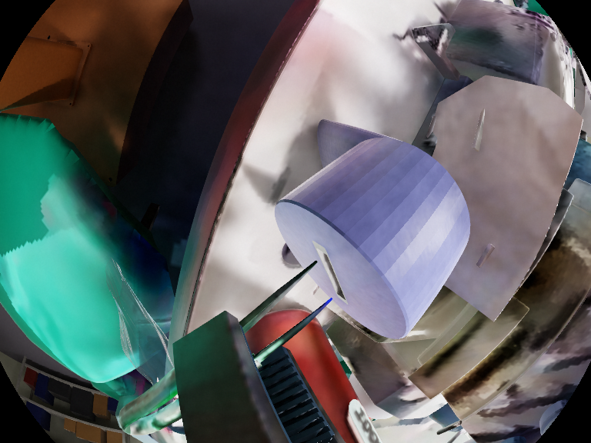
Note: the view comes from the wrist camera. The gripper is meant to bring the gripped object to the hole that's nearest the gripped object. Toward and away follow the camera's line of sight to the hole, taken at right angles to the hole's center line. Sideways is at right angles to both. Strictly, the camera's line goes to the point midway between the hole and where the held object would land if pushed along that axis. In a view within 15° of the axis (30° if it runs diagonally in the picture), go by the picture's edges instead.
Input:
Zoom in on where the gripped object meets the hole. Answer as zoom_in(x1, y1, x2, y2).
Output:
zoom_in(130, 153, 420, 443)
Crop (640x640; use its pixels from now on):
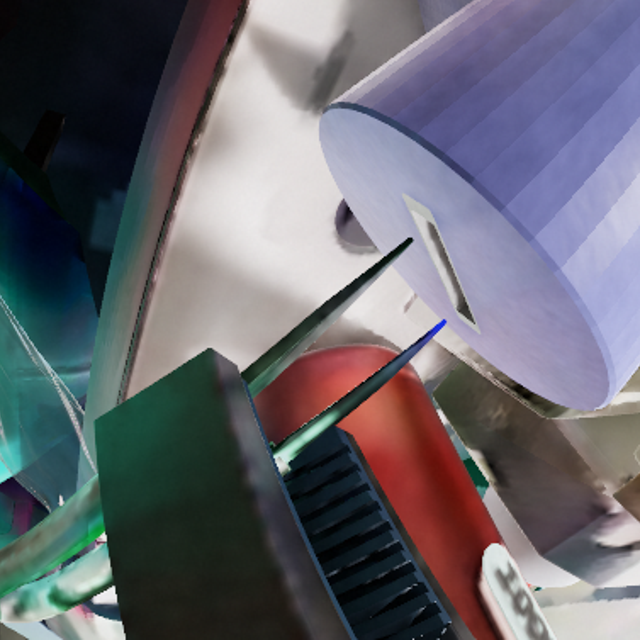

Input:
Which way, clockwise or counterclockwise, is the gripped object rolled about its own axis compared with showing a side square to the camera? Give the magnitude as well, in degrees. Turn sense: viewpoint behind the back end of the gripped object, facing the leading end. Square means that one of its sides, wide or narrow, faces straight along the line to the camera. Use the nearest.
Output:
Counterclockwise, 34°

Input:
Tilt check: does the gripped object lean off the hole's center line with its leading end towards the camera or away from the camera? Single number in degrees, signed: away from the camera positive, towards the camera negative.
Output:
-1

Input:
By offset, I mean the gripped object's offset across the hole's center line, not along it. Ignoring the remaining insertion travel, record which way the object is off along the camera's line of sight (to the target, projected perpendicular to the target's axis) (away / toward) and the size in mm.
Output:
Away, 5 mm

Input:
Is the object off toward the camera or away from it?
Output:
away
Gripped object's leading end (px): [434, 281]
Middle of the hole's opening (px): [447, 274]
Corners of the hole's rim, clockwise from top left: [409, 208], [434, 224], [476, 325], [456, 310]
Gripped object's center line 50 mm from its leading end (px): [205, 471]
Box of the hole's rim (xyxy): [409, 208, 476, 325]
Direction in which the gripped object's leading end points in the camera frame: [0.75, -0.61, 0.27]
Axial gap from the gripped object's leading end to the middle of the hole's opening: 1 mm
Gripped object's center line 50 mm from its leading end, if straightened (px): [202, 471]
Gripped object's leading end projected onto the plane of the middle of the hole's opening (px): [439, 276]
